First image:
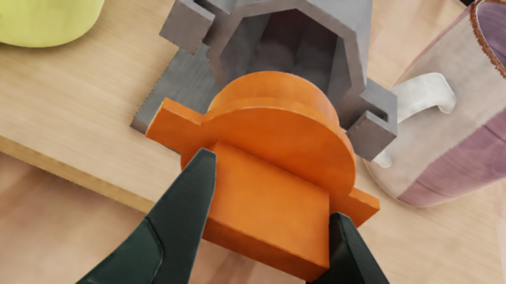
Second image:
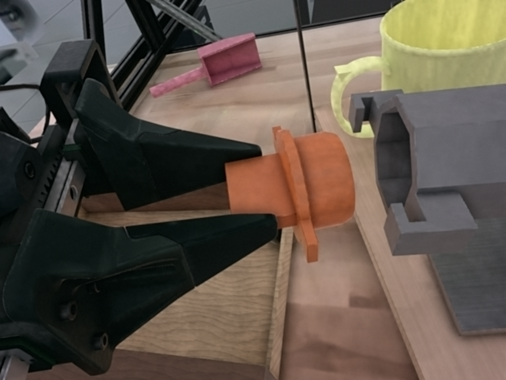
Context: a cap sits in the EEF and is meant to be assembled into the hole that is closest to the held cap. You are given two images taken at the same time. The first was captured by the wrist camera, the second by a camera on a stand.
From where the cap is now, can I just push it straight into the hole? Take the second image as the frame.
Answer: No. Swing the cap's rear end 6.6° toward the top of the picture and 4.7° further from the camera, pivoting on its leading end. Move the cap 4.6 mm toward the top of the picture and 1.3 mm nearer to the camera. Then push it straight in.
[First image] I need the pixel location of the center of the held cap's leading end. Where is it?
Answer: (272, 120)
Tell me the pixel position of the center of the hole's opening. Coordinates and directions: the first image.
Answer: (284, 71)
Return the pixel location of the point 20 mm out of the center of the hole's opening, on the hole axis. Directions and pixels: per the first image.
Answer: (273, 106)
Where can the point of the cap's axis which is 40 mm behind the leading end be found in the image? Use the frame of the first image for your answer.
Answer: (260, 229)
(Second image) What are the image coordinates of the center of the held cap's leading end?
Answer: (340, 176)
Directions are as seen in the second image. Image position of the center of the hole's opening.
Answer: (391, 160)
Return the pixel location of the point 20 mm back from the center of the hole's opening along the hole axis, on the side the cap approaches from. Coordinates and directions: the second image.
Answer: (340, 164)
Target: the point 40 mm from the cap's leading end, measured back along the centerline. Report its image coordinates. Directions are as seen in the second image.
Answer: (244, 195)
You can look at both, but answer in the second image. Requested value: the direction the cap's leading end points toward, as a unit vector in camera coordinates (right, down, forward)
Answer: [0.98, -0.19, 0.00]
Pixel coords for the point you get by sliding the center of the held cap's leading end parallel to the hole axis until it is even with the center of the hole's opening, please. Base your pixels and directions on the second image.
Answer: (391, 172)
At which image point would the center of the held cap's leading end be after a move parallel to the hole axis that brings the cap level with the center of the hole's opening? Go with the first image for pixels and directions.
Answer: (284, 84)
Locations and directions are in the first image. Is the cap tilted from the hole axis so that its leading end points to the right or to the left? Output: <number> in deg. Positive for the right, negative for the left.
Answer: -7.3
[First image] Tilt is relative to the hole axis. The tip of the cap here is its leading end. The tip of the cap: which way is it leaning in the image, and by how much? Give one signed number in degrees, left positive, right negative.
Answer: 7.3°
